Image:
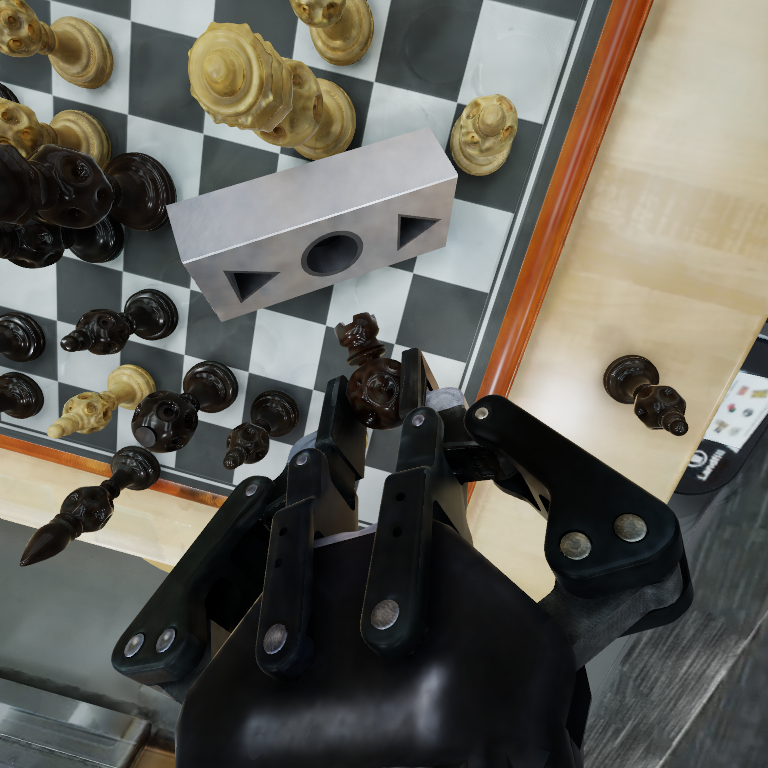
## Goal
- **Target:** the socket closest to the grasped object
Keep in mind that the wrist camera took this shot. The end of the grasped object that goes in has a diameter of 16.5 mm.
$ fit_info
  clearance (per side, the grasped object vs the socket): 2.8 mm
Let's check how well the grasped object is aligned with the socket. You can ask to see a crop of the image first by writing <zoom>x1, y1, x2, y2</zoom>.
<zoom>210, 200, 500, 490</zoom>
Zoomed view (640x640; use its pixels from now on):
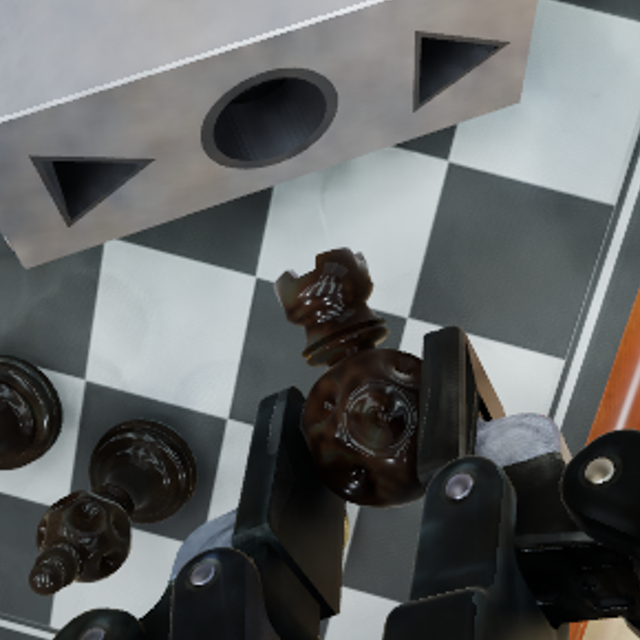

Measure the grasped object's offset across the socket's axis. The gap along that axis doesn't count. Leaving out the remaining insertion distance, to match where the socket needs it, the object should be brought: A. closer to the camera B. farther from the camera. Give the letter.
B

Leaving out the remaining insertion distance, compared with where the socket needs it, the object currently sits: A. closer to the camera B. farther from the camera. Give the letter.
A

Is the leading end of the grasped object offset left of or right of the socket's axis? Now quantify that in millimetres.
2.6 mm left

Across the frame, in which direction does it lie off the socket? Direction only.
left

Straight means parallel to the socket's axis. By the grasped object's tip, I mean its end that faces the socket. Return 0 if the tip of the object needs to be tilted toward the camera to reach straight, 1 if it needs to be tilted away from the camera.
1
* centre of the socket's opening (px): (270, 121)
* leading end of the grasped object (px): (317, 267)
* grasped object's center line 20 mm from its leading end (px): (359, 372)
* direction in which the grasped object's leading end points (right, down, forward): [-0.37, -0.92, 0.15]
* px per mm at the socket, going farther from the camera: 3.4

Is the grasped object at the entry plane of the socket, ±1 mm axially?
no
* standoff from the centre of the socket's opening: 33.1 mm
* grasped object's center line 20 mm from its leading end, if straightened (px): (358, 365)
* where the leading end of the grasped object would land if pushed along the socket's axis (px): (254, 120)
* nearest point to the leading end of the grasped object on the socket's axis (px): (333, 266)
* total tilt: 12°
